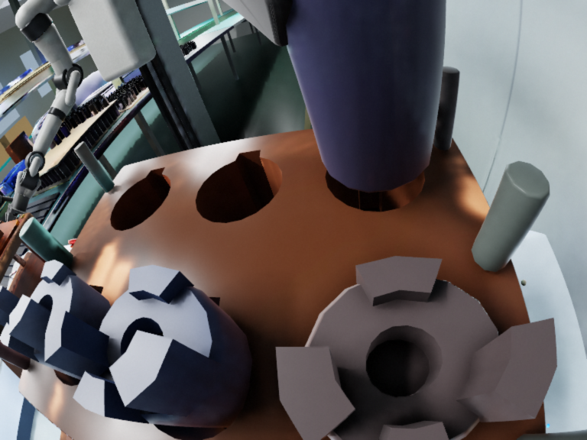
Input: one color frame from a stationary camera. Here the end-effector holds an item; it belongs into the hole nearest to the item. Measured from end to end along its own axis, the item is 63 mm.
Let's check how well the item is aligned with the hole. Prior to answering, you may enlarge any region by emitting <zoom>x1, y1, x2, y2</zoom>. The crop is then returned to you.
<zoom>200, 0, 560, 360</zoom>
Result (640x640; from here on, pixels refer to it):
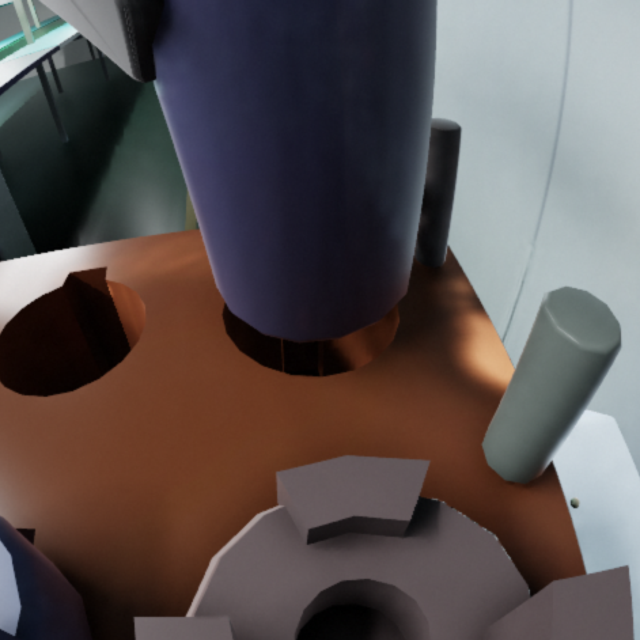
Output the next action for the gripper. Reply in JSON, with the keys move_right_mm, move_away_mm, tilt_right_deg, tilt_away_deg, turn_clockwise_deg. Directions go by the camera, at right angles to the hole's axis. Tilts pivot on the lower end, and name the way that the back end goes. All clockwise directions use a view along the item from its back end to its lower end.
{"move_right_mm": -0.7, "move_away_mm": 2.0, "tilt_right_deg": 1, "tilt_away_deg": 12, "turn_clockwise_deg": 0}
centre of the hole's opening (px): [308, 299]
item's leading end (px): [312, 269]
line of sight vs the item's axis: 42°
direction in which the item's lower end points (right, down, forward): [0.26, 0.47, 0.84]
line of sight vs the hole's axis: 51°
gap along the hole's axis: 7.6 mm
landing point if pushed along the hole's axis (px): [313, 307]
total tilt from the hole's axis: 12°
